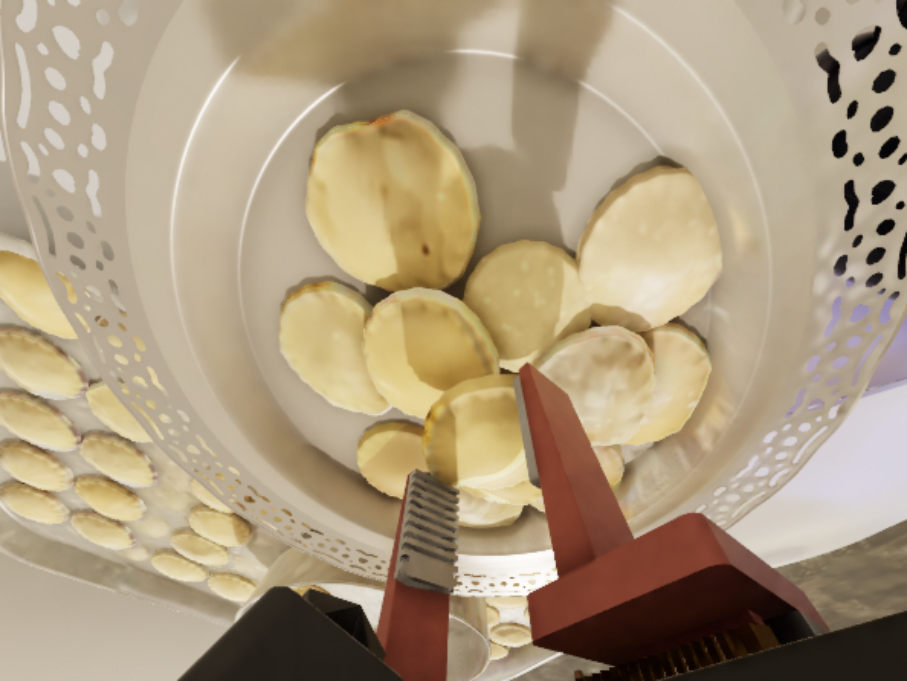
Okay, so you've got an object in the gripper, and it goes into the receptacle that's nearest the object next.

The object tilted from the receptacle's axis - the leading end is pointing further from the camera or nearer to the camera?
Nearer

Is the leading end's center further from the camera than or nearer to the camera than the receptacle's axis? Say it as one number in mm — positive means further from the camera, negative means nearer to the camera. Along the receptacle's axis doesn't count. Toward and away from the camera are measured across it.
10

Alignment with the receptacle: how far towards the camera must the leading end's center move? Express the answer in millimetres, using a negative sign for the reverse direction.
10

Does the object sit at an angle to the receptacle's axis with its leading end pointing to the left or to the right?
Left

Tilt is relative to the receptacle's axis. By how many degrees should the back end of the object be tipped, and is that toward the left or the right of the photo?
8°, toward the left.

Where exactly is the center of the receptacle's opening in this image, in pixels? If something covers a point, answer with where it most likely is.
(454, 377)

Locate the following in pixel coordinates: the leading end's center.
(490, 440)

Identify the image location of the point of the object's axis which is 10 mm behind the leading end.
(492, 460)

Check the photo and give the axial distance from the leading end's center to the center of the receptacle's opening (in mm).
22

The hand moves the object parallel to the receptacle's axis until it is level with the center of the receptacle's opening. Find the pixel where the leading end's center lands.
(493, 407)
